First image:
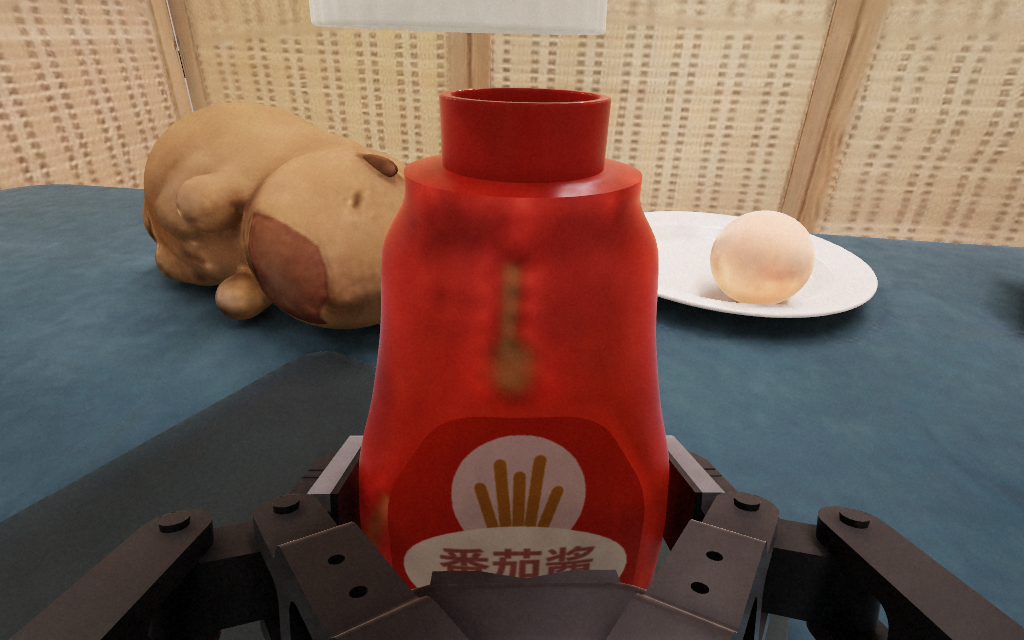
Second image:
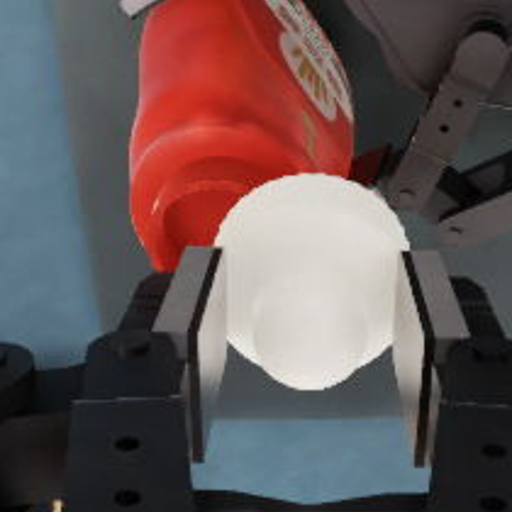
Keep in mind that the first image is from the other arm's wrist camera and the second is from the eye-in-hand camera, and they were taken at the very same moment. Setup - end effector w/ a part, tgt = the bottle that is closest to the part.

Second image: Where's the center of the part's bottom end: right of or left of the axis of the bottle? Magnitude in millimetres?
19.1 mm right
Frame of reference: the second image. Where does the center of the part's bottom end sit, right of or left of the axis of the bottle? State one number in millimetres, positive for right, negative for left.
19.1
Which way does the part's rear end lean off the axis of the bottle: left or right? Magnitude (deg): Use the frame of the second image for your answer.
0.2° left
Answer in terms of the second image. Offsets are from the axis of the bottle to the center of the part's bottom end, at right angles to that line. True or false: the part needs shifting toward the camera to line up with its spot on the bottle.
False
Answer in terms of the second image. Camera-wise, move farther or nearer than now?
Farther
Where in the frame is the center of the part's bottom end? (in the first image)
(462, 30)
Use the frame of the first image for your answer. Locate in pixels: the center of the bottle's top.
(524, 94)
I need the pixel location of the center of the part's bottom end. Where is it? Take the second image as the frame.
(311, 262)
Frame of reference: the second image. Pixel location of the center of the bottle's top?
(217, 245)
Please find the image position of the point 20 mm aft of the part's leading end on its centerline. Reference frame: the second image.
(310, 318)
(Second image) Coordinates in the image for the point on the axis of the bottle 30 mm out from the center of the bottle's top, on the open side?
(200, 326)
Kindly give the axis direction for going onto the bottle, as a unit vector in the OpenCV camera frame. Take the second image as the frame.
[0.02, -0.39, 0.92]
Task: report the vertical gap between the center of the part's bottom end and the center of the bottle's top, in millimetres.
9.2
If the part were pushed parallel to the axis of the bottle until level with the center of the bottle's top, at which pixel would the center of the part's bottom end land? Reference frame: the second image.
(311, 240)
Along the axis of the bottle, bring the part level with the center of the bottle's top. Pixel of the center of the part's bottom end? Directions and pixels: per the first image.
(463, 103)
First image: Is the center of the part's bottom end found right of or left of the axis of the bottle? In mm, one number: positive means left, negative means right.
9.7
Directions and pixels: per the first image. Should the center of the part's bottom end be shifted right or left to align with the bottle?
right
